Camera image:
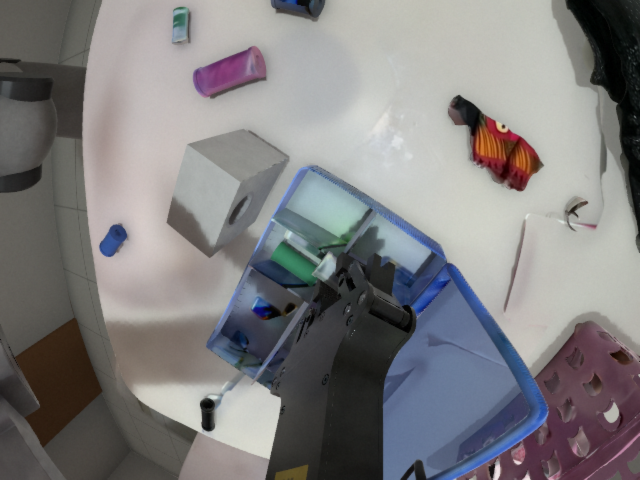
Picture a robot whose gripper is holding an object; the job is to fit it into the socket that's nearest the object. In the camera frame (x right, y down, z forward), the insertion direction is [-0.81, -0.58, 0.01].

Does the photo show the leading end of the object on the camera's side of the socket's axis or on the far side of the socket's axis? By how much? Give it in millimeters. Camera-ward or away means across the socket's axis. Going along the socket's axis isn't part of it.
Can't tell exactly from this view: probably between 1 mm to the far side and 11 mm to the far side. I'd look again from closer, or from another side.
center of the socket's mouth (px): [240, 209]
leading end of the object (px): [320, 262]
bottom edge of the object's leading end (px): [311, 274]
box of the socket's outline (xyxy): [228, 194, 251, 224]
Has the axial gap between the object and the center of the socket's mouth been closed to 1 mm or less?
no
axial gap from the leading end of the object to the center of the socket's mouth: 61 mm
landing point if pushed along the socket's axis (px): [244, 207]
